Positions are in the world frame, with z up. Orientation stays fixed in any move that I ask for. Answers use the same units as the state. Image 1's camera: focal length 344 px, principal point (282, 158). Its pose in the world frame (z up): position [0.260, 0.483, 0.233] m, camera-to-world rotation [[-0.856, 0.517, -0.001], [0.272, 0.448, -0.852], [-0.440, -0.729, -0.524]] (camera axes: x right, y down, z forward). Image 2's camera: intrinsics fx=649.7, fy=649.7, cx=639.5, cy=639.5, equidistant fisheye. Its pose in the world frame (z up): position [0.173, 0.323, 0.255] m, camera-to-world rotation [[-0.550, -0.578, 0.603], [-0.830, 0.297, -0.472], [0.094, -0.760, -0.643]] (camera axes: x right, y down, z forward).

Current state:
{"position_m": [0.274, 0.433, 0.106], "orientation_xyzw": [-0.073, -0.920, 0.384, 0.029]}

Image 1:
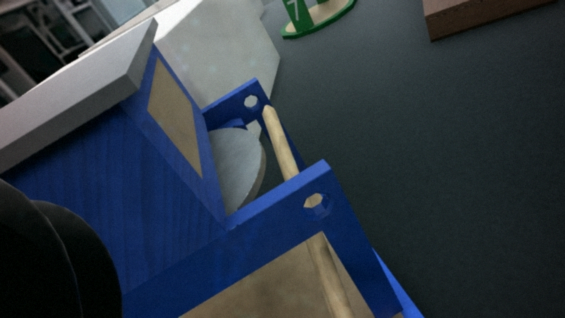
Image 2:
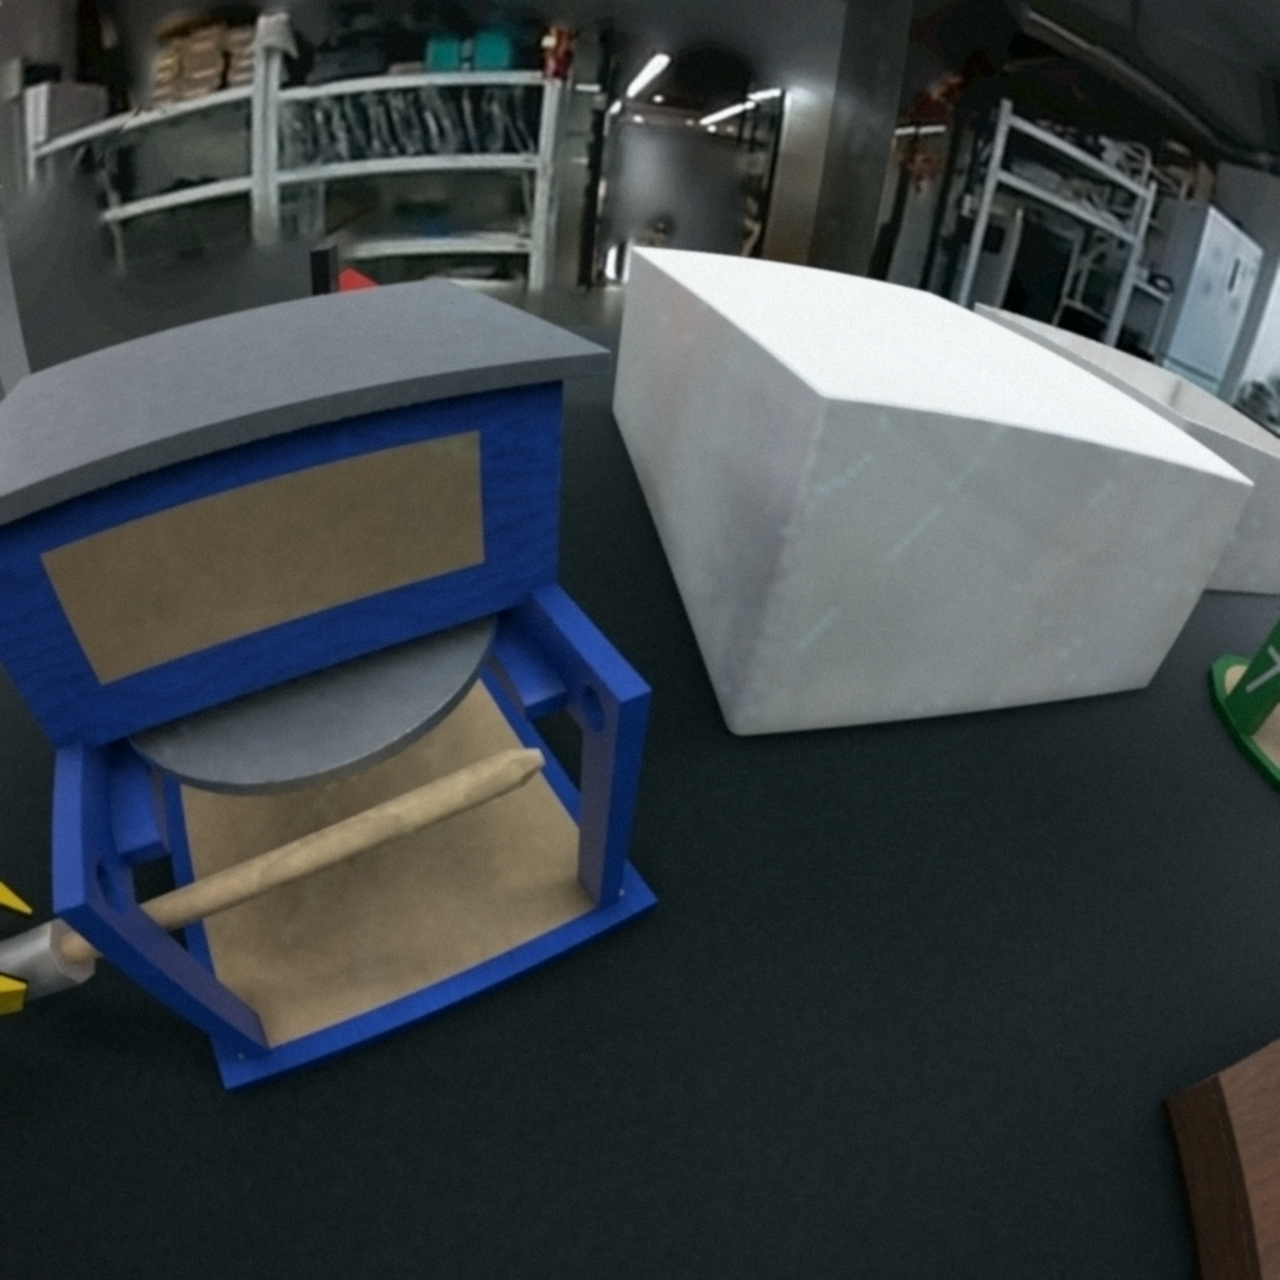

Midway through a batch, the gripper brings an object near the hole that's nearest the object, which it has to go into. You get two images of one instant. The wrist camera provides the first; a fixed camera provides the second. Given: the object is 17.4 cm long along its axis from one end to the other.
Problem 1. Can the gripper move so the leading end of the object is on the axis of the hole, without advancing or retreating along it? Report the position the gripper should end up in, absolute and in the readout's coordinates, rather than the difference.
[0.280, 0.433, 0.107]
